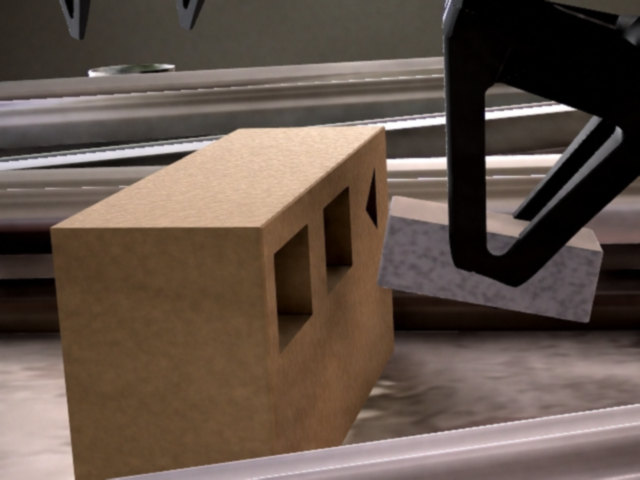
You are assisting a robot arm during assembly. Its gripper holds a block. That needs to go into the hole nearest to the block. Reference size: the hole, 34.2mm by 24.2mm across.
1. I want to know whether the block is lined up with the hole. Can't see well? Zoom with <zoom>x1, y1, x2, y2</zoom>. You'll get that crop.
<zoom>220, 50, 590, 420</zoom>
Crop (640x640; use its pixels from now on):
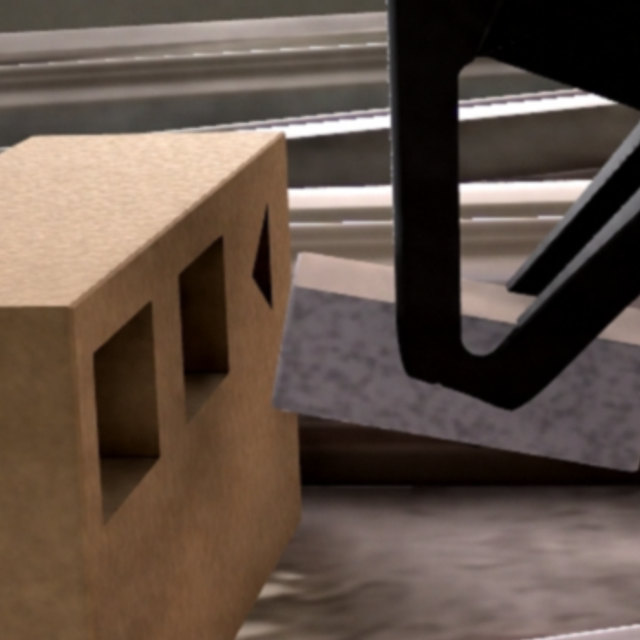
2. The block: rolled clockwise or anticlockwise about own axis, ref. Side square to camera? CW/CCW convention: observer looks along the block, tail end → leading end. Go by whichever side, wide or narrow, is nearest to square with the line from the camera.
anticlockwise
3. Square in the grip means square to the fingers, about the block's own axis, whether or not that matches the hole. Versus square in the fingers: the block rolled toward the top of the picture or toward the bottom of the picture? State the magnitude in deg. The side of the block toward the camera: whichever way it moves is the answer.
up, 1°
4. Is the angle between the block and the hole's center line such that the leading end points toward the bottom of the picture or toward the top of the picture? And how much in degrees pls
up, 10°
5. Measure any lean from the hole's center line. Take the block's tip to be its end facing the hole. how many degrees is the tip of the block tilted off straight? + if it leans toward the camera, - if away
+10°
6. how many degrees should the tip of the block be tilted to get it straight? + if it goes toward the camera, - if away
-10°
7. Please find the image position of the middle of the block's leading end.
(284, 327)
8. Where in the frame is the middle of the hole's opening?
(205, 326)
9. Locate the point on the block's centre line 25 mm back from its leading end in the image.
(437, 353)
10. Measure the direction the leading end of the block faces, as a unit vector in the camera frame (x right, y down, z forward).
[-0.98, -0.17, 0.06]
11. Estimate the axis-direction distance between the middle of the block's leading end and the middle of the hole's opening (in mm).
13 mm
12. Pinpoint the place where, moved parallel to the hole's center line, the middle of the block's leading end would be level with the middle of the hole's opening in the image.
(205, 327)
